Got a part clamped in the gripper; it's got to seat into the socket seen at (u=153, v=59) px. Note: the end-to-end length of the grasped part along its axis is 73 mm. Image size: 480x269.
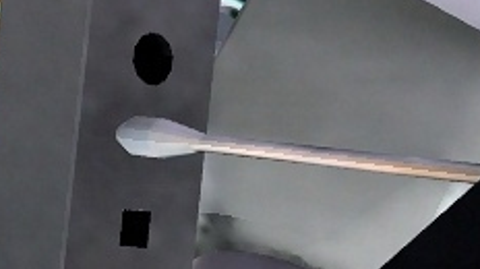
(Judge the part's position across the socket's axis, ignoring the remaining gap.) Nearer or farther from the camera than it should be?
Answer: nearer

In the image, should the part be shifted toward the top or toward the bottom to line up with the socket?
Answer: Toward the top

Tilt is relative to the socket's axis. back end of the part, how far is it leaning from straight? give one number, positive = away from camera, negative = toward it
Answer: -2°

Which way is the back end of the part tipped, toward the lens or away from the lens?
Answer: Toward the lens

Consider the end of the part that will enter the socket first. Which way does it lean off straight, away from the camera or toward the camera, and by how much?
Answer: Away from the camera, 2°

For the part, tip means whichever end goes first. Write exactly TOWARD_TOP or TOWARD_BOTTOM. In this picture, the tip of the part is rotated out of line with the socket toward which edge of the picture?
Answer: TOWARD_TOP
